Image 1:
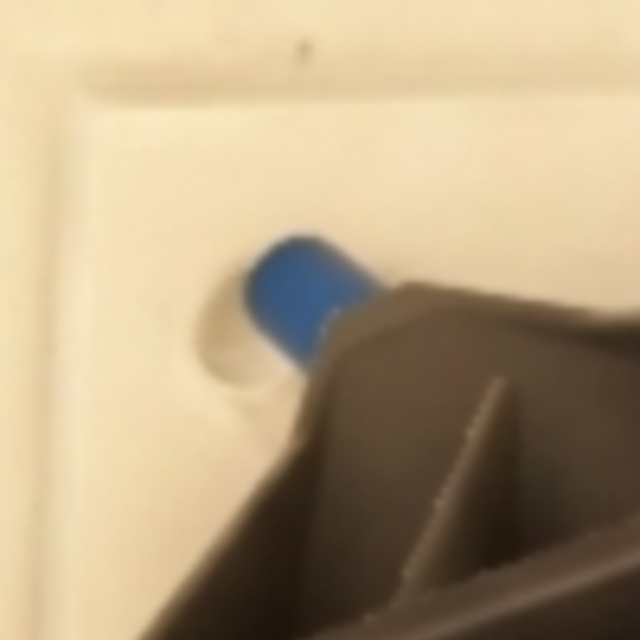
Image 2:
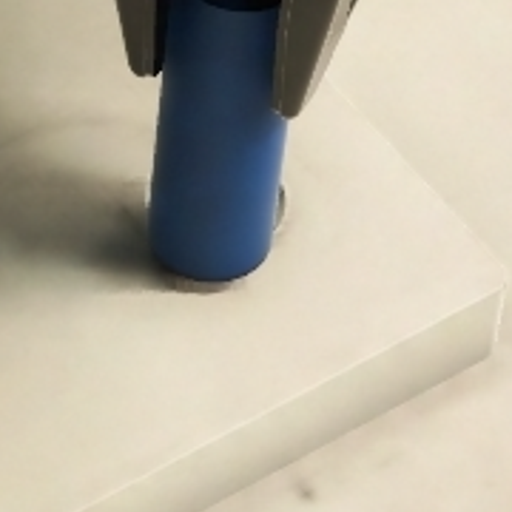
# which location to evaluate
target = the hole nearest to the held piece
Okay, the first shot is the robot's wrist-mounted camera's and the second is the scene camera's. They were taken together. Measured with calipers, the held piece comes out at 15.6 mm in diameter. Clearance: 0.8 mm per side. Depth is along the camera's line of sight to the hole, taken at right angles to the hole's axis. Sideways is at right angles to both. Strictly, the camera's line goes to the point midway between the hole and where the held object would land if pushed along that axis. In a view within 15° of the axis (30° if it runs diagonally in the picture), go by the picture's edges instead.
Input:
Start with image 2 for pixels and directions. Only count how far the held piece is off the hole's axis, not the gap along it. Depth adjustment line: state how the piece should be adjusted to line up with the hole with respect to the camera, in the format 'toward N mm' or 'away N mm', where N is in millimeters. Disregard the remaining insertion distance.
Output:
away 7.6 mm

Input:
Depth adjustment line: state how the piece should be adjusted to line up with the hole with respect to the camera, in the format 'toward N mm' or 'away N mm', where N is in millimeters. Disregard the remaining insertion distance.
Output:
away 7.6 mm

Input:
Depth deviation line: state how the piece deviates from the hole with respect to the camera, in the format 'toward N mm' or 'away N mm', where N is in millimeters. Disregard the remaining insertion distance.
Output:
toward 7.6 mm
